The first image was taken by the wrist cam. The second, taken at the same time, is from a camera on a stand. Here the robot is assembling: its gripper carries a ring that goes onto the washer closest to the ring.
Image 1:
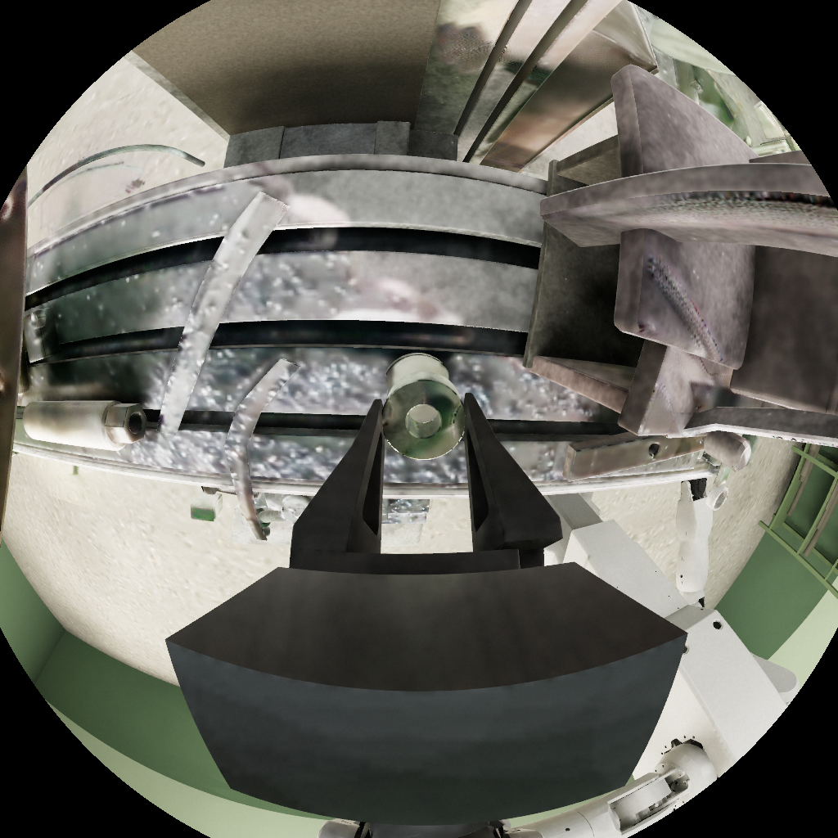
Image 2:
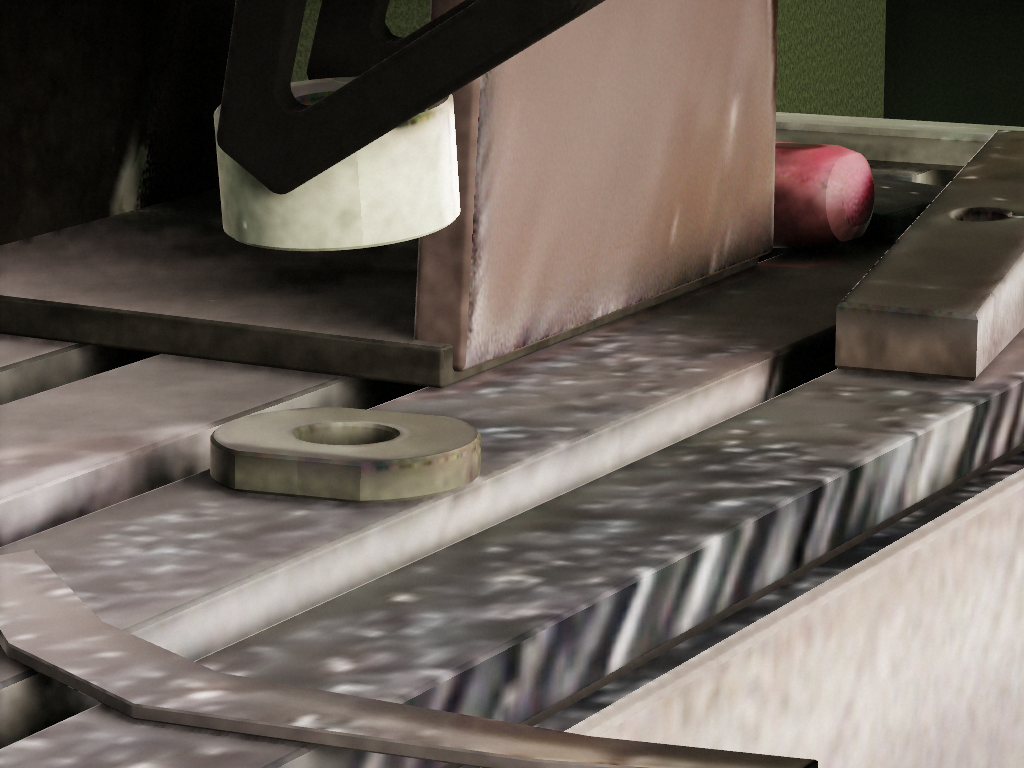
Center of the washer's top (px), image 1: (418, 390)
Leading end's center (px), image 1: (423, 408)
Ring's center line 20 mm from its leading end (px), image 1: (423, 421)
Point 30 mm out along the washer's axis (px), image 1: (422, 405)
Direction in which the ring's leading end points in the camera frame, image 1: [0.02, -0.33, 0.94]
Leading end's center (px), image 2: (342, 221)
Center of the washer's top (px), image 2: (345, 433)
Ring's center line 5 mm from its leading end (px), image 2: (339, 192)
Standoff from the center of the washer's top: 36.7 mm
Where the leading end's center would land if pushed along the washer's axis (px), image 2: (343, 433)
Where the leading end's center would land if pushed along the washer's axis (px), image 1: (417, 389)
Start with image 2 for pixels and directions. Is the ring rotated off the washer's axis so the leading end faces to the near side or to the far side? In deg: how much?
Far side, 5 deg
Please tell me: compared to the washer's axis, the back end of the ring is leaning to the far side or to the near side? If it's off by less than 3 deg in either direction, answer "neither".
Near side
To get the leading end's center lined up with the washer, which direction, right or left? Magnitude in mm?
Right, 0.5 mm
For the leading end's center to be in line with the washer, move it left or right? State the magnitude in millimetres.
Right, 0.5 mm
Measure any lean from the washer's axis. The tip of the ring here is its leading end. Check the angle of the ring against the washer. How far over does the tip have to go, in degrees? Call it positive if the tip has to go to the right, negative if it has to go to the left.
-4°
